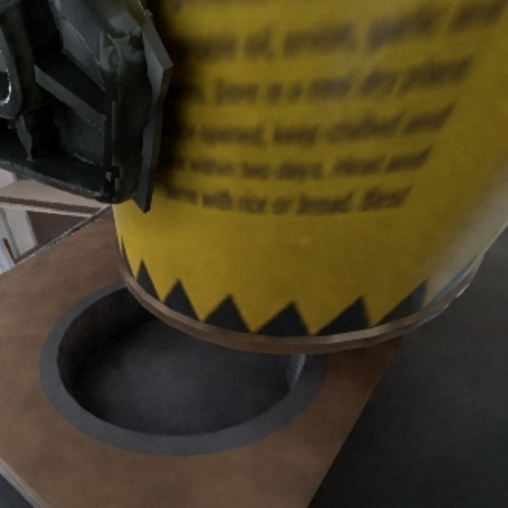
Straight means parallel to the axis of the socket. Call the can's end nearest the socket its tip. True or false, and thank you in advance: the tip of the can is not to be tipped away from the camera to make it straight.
True

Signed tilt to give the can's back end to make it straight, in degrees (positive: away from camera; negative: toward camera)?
+9.9°

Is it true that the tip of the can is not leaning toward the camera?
Yes

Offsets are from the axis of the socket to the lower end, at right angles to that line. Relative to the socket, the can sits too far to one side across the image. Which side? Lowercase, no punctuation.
right
